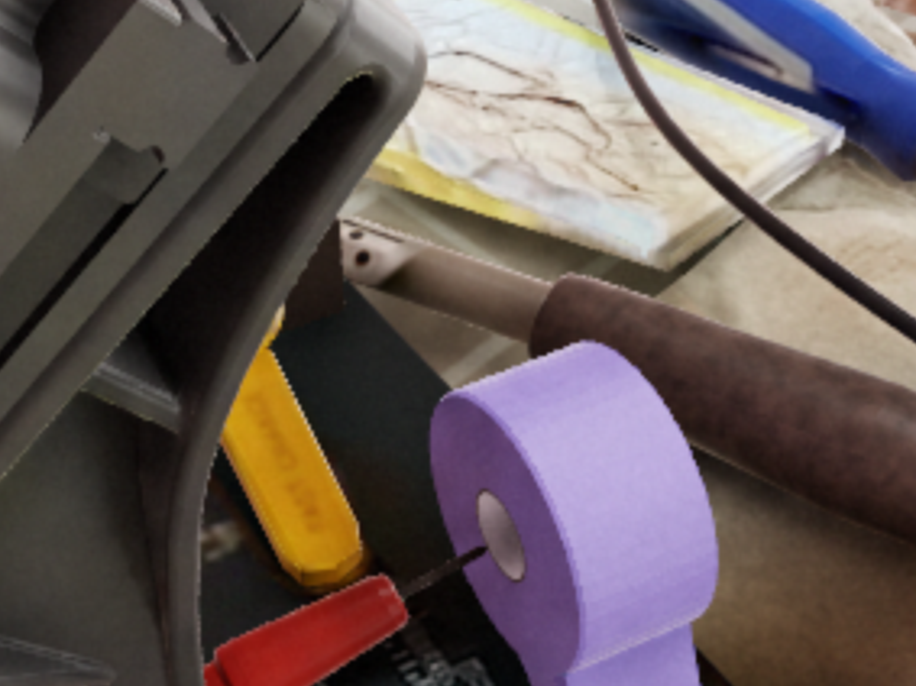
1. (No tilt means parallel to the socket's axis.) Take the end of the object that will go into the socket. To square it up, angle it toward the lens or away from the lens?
Away from the lens

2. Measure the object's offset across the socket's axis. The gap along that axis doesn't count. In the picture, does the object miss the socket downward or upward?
It misses downward in the picture.

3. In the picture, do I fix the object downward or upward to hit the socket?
Fix it upward in the picture.

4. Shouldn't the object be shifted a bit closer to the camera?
Yes

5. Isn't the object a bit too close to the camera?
No

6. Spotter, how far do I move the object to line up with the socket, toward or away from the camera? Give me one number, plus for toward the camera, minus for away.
+1.8 mm

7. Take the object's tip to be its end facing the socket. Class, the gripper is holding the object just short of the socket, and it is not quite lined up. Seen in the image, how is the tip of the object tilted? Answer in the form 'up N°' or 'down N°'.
up 6°

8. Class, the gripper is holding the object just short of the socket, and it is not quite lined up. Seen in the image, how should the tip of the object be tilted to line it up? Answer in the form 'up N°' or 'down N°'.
down 6°
